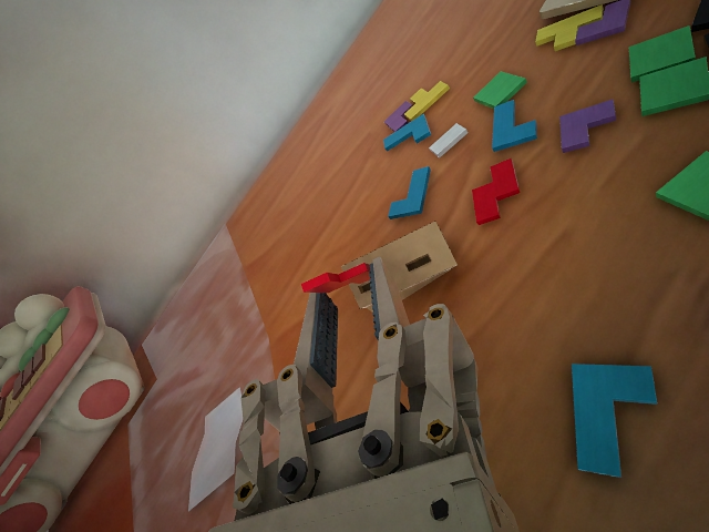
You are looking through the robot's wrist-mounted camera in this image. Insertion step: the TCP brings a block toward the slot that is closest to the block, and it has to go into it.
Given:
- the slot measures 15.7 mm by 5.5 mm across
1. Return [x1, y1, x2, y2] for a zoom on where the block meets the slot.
[300, 220, 420, 340]
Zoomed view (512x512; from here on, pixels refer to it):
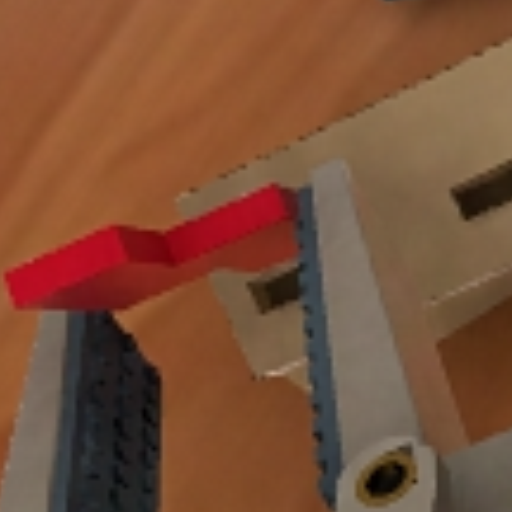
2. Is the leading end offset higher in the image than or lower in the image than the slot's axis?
higher
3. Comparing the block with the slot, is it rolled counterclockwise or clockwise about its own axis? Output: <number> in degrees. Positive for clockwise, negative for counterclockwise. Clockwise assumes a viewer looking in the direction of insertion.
3
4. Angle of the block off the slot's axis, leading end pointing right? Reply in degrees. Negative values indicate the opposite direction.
8
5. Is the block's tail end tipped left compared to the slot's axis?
yes
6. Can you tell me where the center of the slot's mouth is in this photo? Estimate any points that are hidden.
(300, 277)
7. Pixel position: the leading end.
(297, 238)
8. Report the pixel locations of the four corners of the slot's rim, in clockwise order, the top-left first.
(245, 283), (340, 239), (356, 272), (260, 316)
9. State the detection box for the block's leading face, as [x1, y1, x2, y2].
[244, 202, 352, 274]
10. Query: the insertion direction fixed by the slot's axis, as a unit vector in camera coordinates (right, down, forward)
[0.19, 0.06, 0.98]
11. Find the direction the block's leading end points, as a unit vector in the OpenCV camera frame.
[0.33, 0.08, 0.94]
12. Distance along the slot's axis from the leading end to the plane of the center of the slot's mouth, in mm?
Can't tell exactly when looking along the axis: probably 16 to 40 mm. A side view would help.
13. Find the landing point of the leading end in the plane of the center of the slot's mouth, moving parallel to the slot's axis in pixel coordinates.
(317, 243)
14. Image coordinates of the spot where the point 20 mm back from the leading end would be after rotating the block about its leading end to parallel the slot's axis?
(273, 233)
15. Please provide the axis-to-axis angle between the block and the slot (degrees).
8
